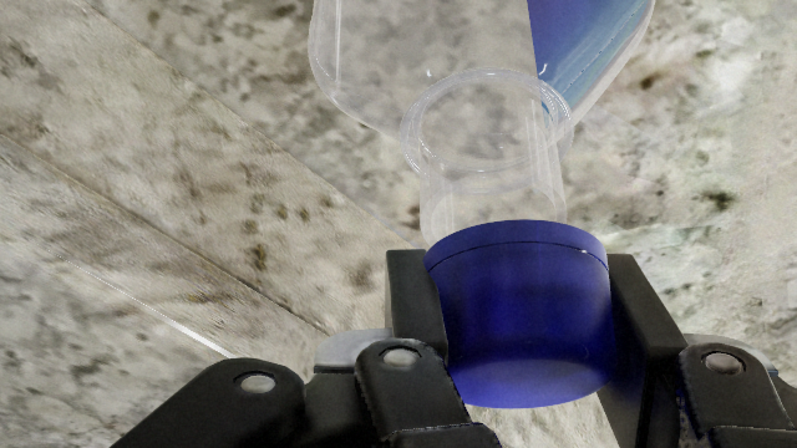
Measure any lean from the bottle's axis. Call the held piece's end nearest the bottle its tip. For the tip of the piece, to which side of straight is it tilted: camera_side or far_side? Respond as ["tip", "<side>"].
["tip", "camera_side"]

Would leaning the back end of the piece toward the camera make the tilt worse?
No

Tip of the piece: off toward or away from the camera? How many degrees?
Toward, 12.1°

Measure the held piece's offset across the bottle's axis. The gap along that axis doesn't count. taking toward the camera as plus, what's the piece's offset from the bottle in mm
-4 mm

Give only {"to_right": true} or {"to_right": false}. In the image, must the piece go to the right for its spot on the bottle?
{"to_right": false}

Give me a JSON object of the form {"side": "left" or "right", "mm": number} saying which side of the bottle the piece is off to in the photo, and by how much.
{"side": "right", "mm": 3}

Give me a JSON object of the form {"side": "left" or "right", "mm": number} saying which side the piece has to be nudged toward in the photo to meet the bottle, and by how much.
{"side": "left", "mm": 3}
